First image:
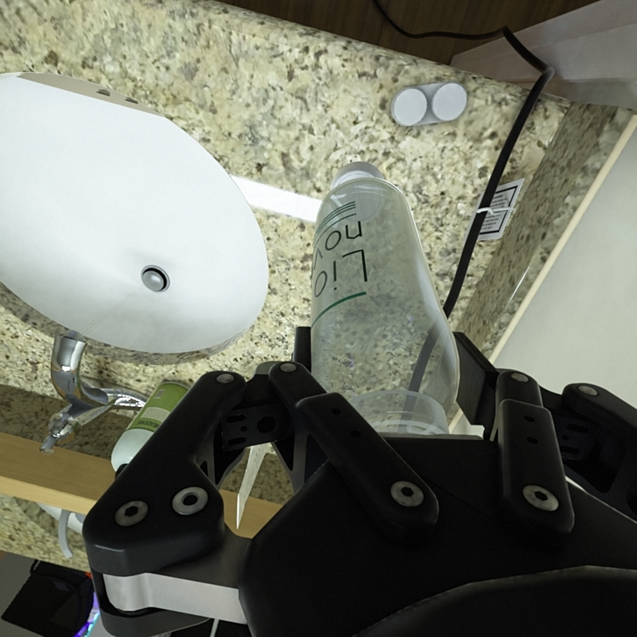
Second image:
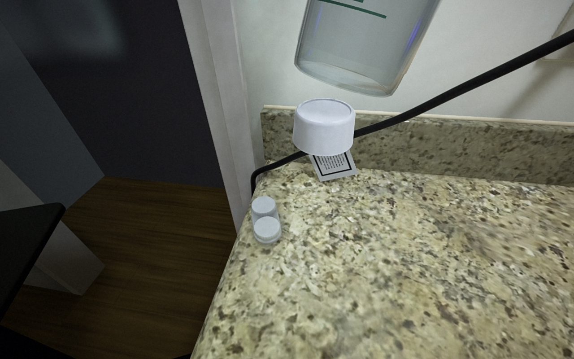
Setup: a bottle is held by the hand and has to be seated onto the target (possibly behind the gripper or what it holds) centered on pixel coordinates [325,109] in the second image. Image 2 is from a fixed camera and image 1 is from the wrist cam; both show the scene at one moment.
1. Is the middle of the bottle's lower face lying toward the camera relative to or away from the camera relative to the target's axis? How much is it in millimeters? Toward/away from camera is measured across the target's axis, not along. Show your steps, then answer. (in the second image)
The second image: leading end at (342, 79), target at (325, 109)
The first image: leading end at (362, 219), target at (357, 198)
Let g be the gap along the axis, d the offset away from the second image's camera, and s the offset to the right in the second image
s ≈ 7.5 mm
In the second image it looks 15.5 mm out along the axis: 0.91 g + 0.42 d - 0.01 s = 15.5
In the first image it looks 4.8 mm across the axis (right is positive): 0.99 d - 0.15 s = 4.8
Solving: g = 14.4 mm, d = 6.0 mm
Answer: away, 6.0 mm

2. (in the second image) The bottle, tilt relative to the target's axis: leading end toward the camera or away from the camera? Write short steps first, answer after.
If it were straight, the bottle would be seen about 71° from end-on
It's seen about 82° from end-on
Its rear end leans 82 - 71 = 11° away from the camera, so its leading end points toward the camera
Answer: toward

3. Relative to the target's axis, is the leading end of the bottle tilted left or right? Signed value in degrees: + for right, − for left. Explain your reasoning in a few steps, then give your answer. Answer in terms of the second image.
Leading end at (342, 79)
30 mm back along its center line: (365, 14)
If it were straight, that would be at (350, 12)
The difference has a component of 15.6 px right
At about 2.22 px/mm, that's 15.6 / 2.22 = 7.0 mm
Its rear end leans asin(7.0 / 30) = 13° that way, so its leading end points left
Answer: -13

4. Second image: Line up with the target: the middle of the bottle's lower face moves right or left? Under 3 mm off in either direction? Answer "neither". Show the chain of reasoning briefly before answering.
Leading end at (342, 79), target at (325, 109)
Gap along the axis ≈ 14.4 mm
Pushed straight on, it lands at (338, 105)
Its miss has a component of 13.3 px right
Scale that way ≈ 1.78 px/mm
Offset = 13.3 / 1.78 = 7.5 mm
Answer: left
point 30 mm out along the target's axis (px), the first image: (355, 211)
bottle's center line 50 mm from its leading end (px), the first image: (369, 273)
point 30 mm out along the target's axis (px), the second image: (330, 50)
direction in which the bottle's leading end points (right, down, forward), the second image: [-0.25, 0.81, 0.54]
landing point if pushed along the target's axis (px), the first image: (363, 212)

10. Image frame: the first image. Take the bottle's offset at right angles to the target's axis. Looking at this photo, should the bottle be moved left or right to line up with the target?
It should be moved left.

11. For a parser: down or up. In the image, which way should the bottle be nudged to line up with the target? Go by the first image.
up

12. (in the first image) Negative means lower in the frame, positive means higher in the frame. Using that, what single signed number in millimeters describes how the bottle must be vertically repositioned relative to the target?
+8.7 mm
